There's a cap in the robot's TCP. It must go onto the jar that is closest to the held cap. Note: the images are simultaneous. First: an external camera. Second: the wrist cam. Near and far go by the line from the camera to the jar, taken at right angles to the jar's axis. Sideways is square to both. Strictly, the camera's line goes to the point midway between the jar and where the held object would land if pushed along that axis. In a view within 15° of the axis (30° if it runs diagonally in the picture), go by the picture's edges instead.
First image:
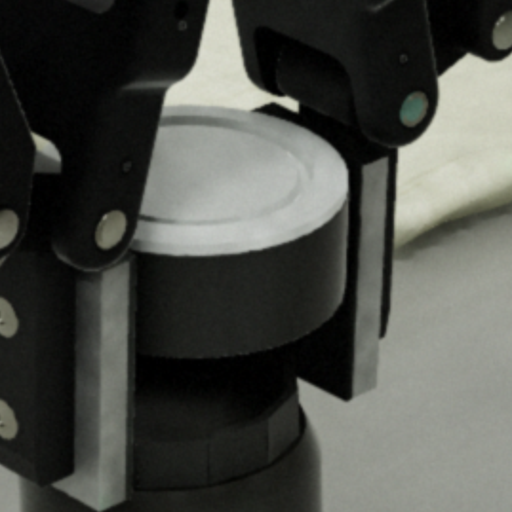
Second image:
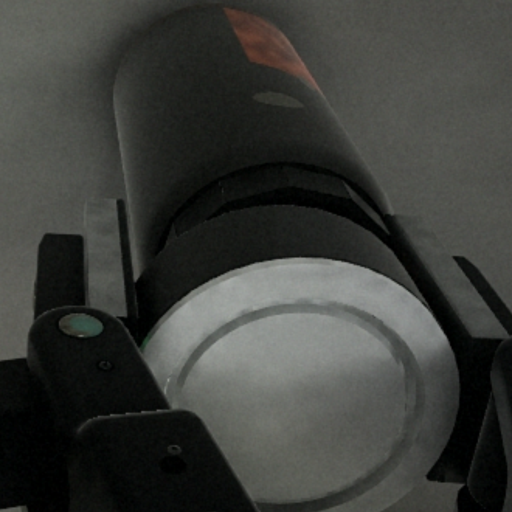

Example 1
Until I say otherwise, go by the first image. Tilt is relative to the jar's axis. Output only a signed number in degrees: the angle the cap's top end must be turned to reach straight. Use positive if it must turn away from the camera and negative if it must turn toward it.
2

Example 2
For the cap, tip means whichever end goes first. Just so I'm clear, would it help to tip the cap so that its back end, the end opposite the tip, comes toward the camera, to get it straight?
No

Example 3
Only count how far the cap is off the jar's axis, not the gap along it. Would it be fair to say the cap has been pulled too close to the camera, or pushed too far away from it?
pushed

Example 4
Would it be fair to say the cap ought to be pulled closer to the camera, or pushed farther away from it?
pulled

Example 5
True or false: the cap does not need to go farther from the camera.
True

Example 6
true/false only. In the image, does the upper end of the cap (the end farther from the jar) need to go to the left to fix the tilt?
true

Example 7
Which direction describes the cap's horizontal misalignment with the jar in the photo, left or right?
Right
